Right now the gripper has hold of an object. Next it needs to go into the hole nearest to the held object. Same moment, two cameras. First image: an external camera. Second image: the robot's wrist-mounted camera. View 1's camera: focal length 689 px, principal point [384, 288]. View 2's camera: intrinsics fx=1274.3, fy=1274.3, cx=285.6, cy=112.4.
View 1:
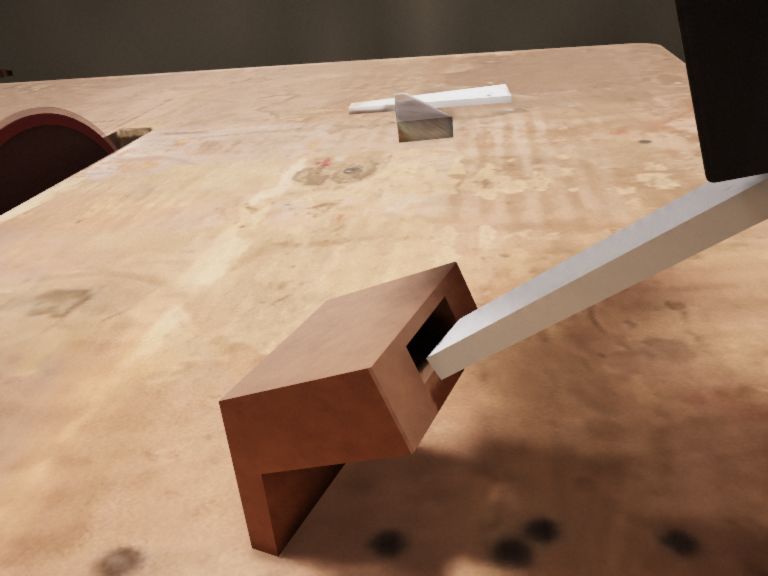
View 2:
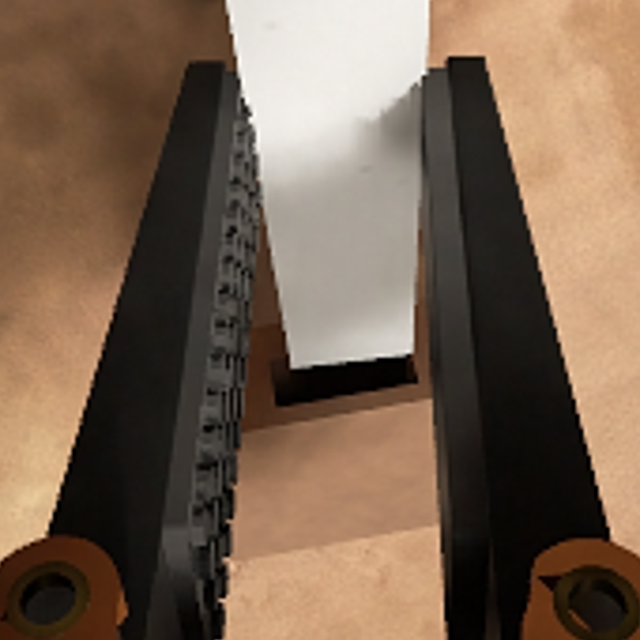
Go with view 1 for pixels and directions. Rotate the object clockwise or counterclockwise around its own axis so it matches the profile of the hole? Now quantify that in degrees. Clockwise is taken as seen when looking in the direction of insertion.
counterclockwise, 4°
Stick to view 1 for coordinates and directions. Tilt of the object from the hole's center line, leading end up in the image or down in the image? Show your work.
Leading end at [450, 347]
50 mm back along its center line: [646, 245]
If it were straight, that would be at [673, 298]
The difference has a component of 57.3 px up in the image
At about 5.23 px/mm, that's 57.3 / 5.23 = 11.0 mm
Its rear end leans asin(11.0 / 50) = 13° that way, so its leading end points down in the image
Answer: down
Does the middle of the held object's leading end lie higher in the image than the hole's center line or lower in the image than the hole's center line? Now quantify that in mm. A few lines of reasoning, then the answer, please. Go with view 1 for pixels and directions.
Leading end at [450, 347], hole at [435, 337]
Gap along the axis ≈ 3.9 mm
Pushed straight in, it lands at [436, 351]
Its miss has a component of 13.3 px down in the image
Scale that way ≈ 4.26 px/mm
Offset = 13.3 / 4.26 = 3.1 mm
Answer: lower, 3.1 mm
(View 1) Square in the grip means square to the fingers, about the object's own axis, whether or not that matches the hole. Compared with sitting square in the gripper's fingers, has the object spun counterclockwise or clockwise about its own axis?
counterclockwise
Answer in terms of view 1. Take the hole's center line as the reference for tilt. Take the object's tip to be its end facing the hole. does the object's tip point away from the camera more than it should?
yes
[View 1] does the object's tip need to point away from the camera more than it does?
no
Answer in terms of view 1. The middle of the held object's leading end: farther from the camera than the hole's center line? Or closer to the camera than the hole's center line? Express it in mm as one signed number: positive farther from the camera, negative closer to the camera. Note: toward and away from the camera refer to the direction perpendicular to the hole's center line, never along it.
-0.7
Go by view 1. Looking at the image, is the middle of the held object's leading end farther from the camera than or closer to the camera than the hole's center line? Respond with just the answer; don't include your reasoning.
closer
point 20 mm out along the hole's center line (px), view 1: [511, 319]
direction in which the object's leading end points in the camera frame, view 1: [-0.69, 0.44, 0.57]
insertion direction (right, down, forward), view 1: [-0.81, 0.24, 0.54]
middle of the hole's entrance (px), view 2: [342, 371]
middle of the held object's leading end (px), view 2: [349, 345]
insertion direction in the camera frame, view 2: [0.09, 0.71, 0.70]
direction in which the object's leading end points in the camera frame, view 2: [0.07, 0.52, 0.85]
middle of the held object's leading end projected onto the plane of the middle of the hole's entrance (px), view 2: [350, 357]
